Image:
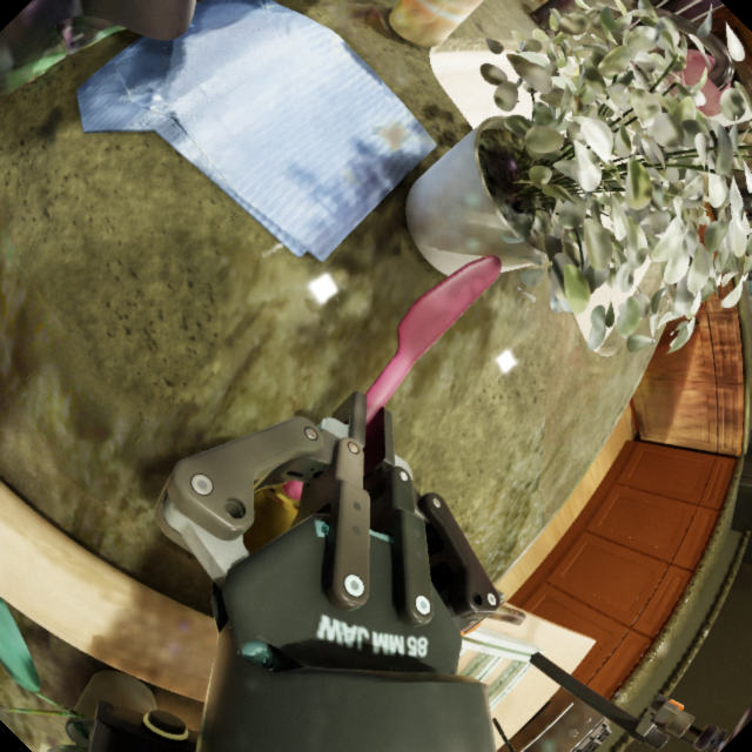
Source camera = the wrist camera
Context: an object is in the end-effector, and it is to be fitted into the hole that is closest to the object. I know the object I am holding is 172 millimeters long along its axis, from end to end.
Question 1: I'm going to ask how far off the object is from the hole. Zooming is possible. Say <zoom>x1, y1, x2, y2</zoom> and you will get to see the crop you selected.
<zoom>220, 450, 340, 570</zoom>
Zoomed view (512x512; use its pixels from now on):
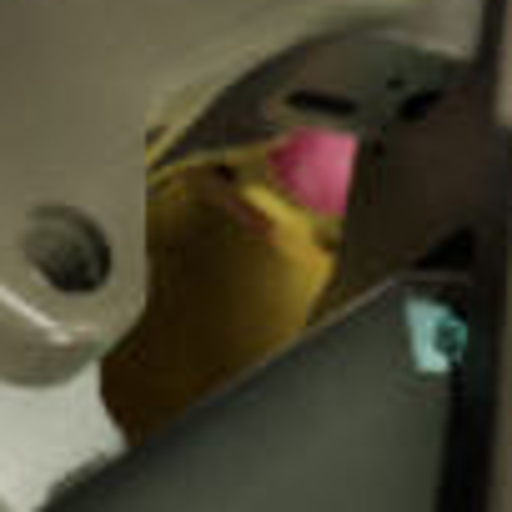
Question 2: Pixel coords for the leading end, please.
(299, 202)
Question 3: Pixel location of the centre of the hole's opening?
(286, 215)
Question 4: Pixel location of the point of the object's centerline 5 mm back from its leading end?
(322, 174)
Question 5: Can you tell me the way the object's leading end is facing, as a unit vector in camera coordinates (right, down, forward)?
[-0.63, 0.77, -0.02]
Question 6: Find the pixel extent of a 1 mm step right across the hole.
8.1
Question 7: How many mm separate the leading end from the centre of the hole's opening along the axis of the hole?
2.3 mm
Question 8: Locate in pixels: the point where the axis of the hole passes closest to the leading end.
(297, 201)
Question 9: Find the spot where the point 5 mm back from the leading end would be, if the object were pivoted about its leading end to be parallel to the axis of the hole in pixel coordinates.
(323, 172)
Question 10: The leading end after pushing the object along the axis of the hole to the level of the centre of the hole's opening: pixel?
(288, 216)
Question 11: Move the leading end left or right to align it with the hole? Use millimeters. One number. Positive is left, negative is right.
0.2
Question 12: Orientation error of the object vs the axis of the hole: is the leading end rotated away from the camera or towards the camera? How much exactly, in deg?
away, 12.3 degrees
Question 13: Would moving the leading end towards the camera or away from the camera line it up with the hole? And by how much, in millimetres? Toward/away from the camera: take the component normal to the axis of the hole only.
Hard to tell from this view: somewhere between 9.0 mm towards and 5.0 mm away. I'd look again from closer, or from another side.
